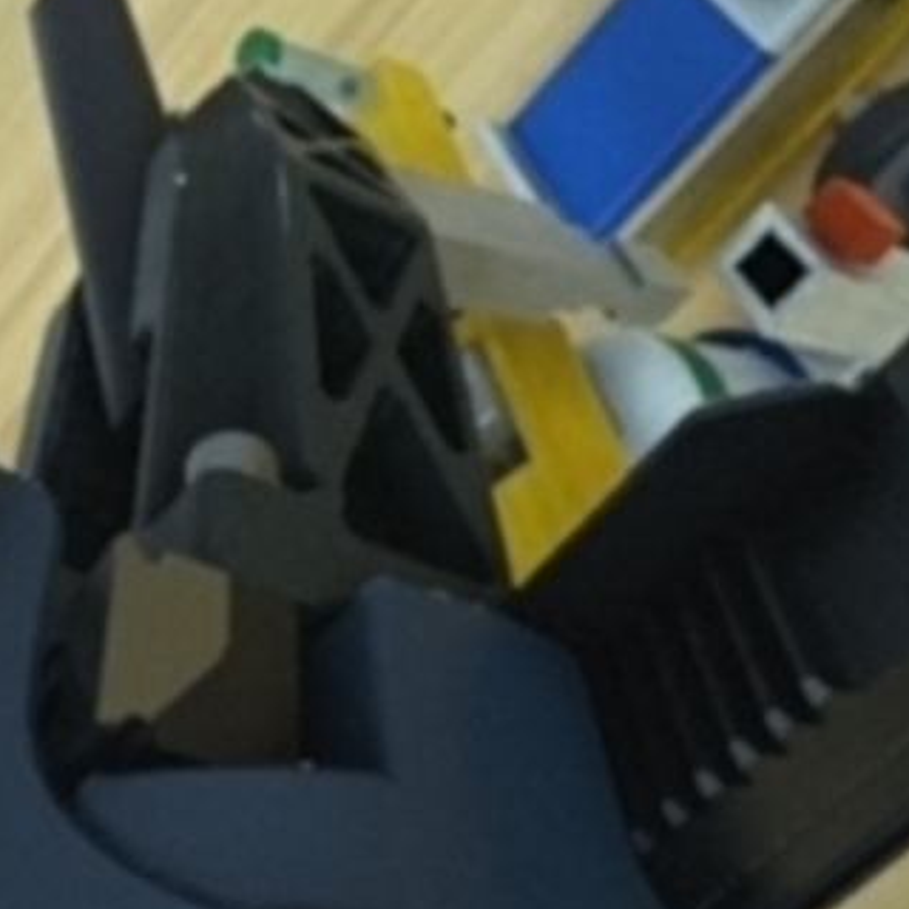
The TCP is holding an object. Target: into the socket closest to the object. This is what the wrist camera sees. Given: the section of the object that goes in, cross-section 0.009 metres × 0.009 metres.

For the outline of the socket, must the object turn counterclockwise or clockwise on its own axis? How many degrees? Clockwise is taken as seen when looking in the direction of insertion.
0°

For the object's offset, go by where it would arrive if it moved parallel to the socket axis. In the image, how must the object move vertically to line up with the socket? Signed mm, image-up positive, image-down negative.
+7.3 mm

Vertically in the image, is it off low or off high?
Low

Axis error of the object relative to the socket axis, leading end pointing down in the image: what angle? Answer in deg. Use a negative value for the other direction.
-1

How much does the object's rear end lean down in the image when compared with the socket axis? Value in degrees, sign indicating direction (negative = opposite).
1

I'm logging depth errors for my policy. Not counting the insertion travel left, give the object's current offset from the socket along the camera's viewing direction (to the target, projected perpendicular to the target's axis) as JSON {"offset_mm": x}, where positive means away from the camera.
{"offset_mm": 7.9}

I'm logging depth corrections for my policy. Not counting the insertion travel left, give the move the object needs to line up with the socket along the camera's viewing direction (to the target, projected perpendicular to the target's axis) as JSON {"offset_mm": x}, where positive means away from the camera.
{"offset_mm": -7.9}

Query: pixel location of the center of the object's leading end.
(669, 290)

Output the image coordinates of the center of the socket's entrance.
(766, 268)

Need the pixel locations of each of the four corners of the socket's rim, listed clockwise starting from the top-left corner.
(765, 222), (809, 271), (766, 315), (725, 265)

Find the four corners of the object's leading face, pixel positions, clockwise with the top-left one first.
(670, 257), (698, 293), (669, 324), (642, 287)

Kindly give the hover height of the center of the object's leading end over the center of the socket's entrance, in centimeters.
1.31 cm

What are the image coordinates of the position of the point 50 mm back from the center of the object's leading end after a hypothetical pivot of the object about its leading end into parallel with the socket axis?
(454, 236)

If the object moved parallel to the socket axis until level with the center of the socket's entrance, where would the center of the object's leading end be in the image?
(715, 302)
